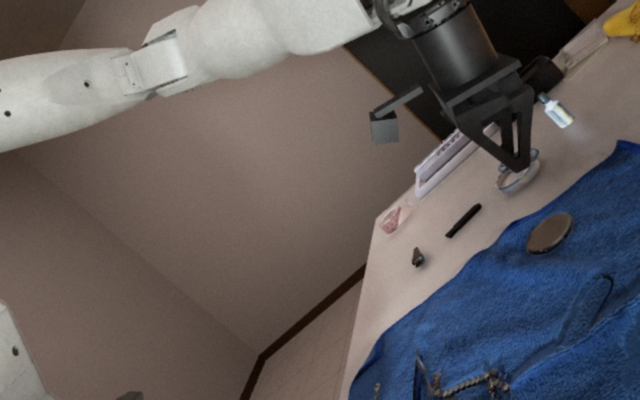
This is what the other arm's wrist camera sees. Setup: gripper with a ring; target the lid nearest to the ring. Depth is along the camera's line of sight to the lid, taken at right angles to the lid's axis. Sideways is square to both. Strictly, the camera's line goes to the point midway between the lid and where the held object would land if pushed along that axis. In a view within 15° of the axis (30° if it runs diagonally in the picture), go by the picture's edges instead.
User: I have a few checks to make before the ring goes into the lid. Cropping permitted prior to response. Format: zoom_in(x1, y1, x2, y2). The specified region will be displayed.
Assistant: zoom_in(460, 100, 590, 230)
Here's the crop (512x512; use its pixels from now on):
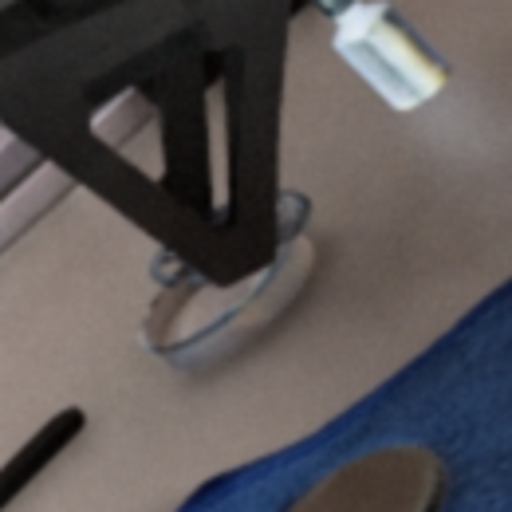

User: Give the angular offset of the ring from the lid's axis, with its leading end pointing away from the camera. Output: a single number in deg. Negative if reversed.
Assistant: 5

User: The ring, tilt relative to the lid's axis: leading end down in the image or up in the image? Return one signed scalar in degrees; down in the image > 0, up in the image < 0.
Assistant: 14
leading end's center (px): (232, 244)
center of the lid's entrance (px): (212, 282)
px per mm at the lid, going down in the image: 4.1
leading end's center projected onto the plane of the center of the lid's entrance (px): (268, 280)
